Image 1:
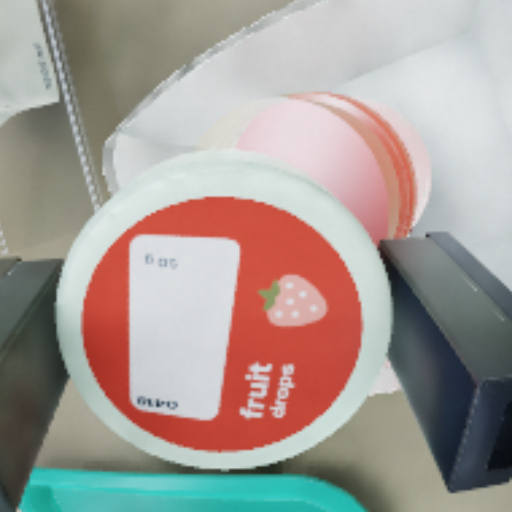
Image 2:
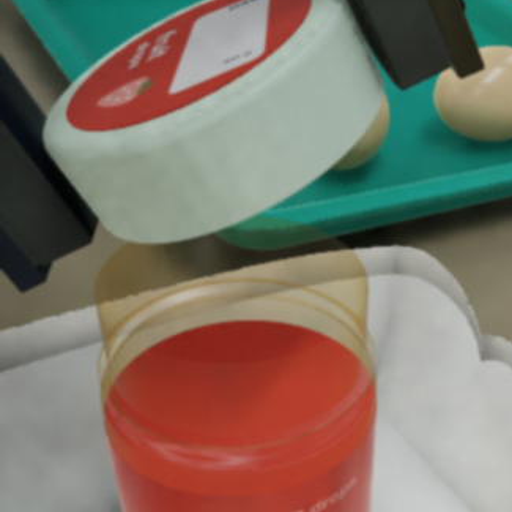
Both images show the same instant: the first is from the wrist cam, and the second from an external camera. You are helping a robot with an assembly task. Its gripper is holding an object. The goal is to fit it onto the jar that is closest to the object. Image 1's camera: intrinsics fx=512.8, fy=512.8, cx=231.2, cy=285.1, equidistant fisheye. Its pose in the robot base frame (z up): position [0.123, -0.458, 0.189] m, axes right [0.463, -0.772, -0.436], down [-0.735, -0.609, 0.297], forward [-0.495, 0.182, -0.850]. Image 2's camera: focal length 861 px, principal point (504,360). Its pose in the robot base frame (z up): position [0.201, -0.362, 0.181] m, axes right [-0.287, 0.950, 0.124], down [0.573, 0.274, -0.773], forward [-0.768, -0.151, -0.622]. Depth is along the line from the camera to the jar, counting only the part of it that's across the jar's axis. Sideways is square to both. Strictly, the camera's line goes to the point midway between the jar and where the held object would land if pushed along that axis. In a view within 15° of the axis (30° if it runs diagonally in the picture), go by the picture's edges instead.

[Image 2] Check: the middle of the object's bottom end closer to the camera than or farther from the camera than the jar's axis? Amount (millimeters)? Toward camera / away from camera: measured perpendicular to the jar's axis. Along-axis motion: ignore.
Farther, 13.4 mm

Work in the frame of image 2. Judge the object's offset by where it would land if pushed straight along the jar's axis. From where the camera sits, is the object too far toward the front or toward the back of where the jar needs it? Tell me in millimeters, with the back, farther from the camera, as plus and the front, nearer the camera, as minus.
+13.4 mm

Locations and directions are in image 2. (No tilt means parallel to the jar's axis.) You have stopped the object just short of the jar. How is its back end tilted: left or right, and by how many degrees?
Left, 26.1°

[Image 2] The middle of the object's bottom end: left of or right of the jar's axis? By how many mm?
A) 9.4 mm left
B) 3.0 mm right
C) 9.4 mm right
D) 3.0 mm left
B

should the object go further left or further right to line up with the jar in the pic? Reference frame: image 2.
further left

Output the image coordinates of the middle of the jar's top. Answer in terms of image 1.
(277,210)

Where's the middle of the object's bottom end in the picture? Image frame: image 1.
(224,298)

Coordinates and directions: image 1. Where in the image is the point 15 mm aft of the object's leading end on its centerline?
(223,332)

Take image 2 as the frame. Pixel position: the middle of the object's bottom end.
(243,143)

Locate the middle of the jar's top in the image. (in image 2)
(236,279)

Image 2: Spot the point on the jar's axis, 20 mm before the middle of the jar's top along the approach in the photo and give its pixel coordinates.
(228,179)

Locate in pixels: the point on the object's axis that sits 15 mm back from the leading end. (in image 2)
(196,68)

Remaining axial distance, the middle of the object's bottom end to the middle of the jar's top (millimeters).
20.0 mm

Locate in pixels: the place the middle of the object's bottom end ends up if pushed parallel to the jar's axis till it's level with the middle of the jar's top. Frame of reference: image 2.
(250,240)

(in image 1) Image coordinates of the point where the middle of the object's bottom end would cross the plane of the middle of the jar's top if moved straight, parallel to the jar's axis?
(265,269)

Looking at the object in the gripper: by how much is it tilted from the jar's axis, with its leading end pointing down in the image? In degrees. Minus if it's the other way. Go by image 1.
-15.3
